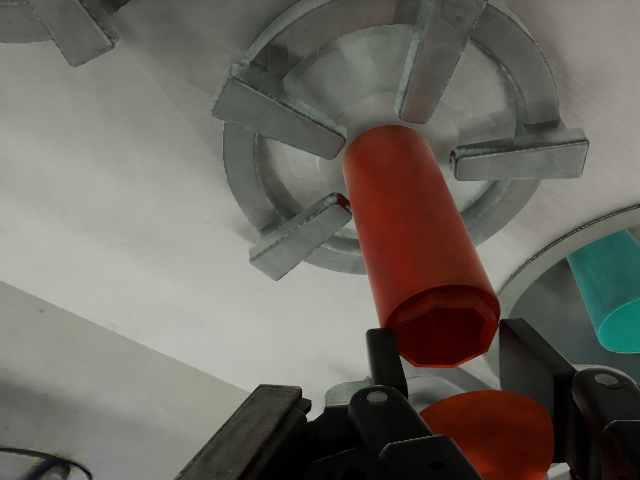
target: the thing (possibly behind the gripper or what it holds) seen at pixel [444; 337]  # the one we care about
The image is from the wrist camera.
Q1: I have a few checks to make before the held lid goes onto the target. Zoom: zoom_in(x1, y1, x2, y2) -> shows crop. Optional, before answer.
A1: zoom_in(340, 190, 630, 480)
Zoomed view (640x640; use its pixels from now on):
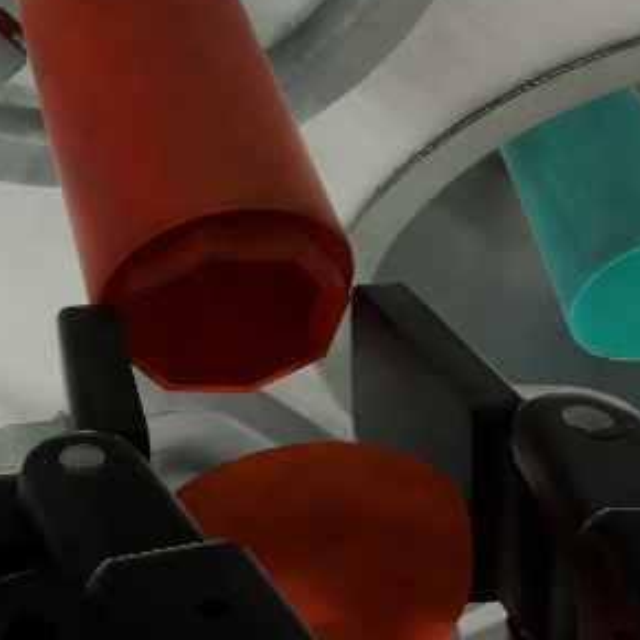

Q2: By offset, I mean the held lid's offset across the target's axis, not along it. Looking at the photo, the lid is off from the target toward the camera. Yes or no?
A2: Yes

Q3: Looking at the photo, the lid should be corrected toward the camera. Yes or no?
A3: No

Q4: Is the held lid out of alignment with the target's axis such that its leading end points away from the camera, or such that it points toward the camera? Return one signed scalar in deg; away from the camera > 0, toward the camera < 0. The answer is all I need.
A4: 7

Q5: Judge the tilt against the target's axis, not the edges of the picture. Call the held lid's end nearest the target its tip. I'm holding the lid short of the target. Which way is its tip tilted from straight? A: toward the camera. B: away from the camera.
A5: B

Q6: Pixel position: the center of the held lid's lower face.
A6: x=297, y=548

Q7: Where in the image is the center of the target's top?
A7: x=231, y=326

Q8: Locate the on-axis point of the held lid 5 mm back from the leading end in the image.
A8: x=308, y=590

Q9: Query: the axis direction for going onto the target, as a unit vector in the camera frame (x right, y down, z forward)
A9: [-0.03, -0.66, 0.75]

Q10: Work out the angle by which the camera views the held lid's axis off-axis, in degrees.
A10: 56°

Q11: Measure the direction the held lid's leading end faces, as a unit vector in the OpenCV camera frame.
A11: [-0.01, -0.57, 0.82]

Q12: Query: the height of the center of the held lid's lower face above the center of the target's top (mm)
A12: 32.1 mm

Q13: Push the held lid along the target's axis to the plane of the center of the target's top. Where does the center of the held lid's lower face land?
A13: x=236, y=310

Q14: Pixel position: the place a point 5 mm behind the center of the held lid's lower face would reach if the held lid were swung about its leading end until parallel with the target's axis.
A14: x=308, y=593
